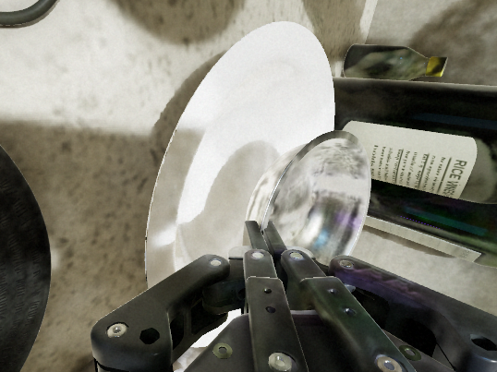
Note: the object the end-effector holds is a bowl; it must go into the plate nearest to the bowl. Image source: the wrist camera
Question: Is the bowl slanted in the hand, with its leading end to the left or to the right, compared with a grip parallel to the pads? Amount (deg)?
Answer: 36 deg left
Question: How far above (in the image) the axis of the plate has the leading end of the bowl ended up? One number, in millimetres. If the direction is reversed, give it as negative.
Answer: -2.1
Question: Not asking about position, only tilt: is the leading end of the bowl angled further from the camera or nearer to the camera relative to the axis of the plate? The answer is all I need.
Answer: Further
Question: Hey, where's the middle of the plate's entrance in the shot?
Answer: (269, 201)
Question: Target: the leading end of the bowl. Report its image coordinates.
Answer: (283, 209)
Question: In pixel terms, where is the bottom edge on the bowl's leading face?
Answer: (265, 257)
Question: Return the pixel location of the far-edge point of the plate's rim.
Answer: (308, 215)
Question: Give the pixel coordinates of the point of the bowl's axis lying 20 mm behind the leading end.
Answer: (307, 218)
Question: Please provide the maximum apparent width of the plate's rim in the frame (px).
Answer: 286
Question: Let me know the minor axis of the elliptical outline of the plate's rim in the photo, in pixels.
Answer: 131
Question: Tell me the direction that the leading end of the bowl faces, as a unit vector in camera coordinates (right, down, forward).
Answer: [-0.58, -0.26, 0.77]
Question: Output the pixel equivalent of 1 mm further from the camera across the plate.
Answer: 0.6
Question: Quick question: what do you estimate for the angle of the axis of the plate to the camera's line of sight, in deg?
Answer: 65
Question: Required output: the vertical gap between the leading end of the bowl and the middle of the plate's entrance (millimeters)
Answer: 13.1
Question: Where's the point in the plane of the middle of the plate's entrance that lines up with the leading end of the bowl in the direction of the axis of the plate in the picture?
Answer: (267, 203)
